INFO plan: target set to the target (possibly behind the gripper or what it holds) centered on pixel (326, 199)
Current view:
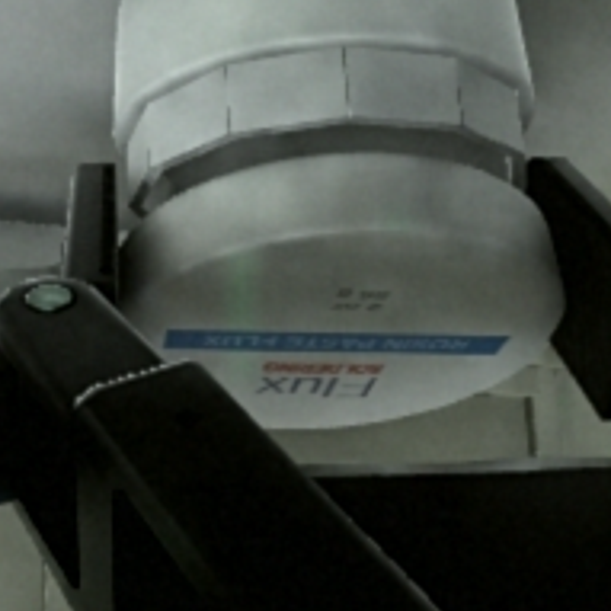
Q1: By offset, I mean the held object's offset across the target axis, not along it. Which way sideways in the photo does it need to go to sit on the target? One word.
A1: right
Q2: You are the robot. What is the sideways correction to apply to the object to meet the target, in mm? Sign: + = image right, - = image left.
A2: +1 mm
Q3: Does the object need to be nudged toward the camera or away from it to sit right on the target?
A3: Toward it
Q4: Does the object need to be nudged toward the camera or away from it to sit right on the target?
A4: Toward it
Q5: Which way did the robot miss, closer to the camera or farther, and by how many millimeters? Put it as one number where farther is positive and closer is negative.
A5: +6 mm
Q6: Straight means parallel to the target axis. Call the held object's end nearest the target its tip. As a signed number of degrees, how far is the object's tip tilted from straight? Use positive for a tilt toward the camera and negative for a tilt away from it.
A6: -12°
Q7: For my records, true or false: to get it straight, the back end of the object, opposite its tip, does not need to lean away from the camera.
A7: False
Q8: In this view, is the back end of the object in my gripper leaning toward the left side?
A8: No
